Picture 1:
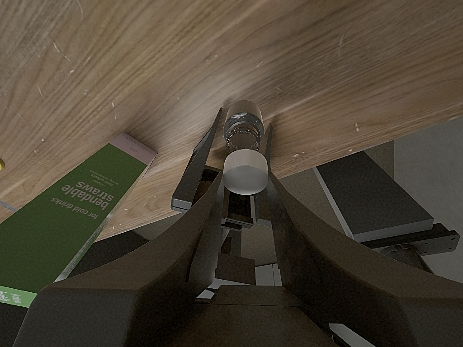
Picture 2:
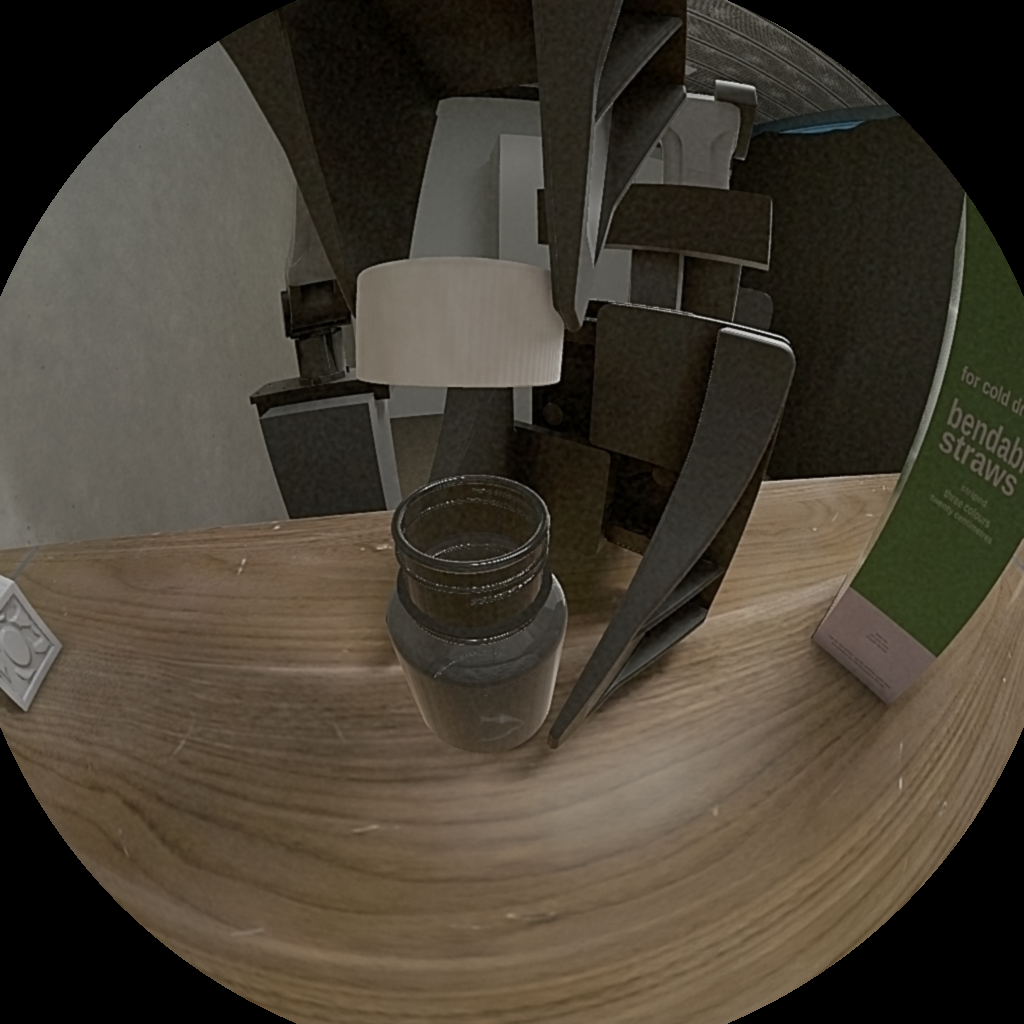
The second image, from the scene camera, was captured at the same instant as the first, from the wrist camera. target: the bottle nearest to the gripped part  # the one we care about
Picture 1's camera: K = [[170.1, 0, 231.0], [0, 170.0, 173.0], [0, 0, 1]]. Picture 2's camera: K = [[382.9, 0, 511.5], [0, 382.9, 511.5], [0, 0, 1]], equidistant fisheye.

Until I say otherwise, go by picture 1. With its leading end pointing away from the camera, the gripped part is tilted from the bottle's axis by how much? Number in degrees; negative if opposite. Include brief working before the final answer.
If it were straight, the gripped part would be seen about 35° from end-on
It's seen about 44° from end-on
Its tail end leans 44 - 35 = 9° away from the camera, so its leading end points towards the camera
Answer: -9
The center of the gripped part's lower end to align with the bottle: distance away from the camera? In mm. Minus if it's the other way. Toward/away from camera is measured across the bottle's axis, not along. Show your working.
Picture 1: leading end at (245, 165), bottle at (242, 145)
Picture 2: leading end at (458, 373), bottle at (469, 512)
Let g be the gap along the axis, d the offset away from picture 1's camera, and s the offset to the right in picture 1
s ≈ 3.0 mm
In picture 1 it looks 17.1 mm out along the axis: 0.48 g + 0.88 d - 0.02 s = 17.1
In picture 2 it looks 25.7 mm out along the axis: 0.82 g + 0.51 d + 0.25 s = 25.7
Solving: g = 27.7 mm, d = 4.4 mm
Answer: -4.4
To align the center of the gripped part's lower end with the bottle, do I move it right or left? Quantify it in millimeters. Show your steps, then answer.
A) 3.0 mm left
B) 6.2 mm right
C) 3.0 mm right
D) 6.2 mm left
Leading end at (245, 165), bottle at (242, 145)
Gap along the axis ≈ 27.7 mm
Pushed straight on, it lands at (245, 149)
Its miss has a component of 3.0 px right
Scale that way ≈ 1.0 px/mm
Offset = 3.0 / 1.0 = 3.0 mm
Answer: A
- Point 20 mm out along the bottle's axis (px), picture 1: (242, 156)
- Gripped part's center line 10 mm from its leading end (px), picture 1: (245, 173)
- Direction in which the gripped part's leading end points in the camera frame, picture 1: [0.07, -0.73, 0.68]
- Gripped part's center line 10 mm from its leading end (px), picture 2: (460, 320)
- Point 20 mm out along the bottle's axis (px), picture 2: (464, 421)
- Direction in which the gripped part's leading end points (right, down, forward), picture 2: [-0.07, 0.89, 0.44]
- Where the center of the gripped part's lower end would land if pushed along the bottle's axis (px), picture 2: (464, 499)
